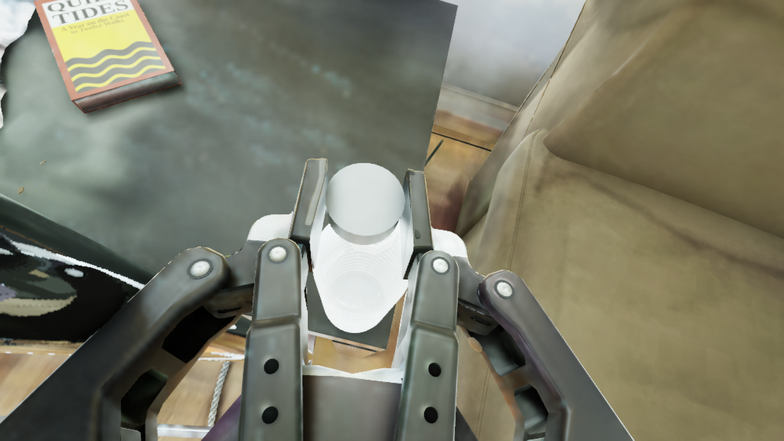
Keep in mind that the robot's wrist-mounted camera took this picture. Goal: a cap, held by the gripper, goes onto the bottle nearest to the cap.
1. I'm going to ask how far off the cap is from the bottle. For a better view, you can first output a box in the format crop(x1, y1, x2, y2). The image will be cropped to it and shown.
crop(290, 160, 420, 290)
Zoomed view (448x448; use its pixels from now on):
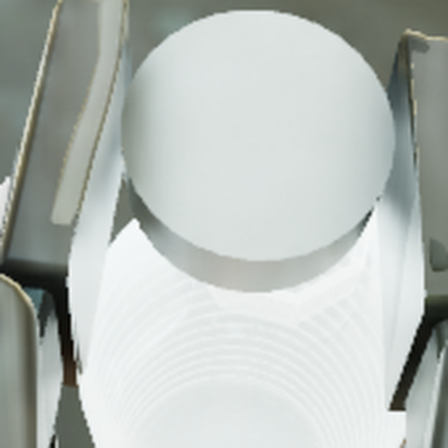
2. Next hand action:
Swing the cap's tail end 3 degrees further from the camera, pivoting on its lower end. Move the cap 4.4 mm to the right. Then guide it straight on.
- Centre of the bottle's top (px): [283, 212]
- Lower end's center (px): [253, 172]
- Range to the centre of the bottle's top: 13.8 cm
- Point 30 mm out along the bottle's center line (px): [309, 92]
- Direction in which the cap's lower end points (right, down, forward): [-0.14, 0.35, 0.93]
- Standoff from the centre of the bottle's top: 9.4 mm
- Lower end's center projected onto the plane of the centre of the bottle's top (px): [248, 205]
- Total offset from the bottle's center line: 4.4 mm
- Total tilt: 3 degrees
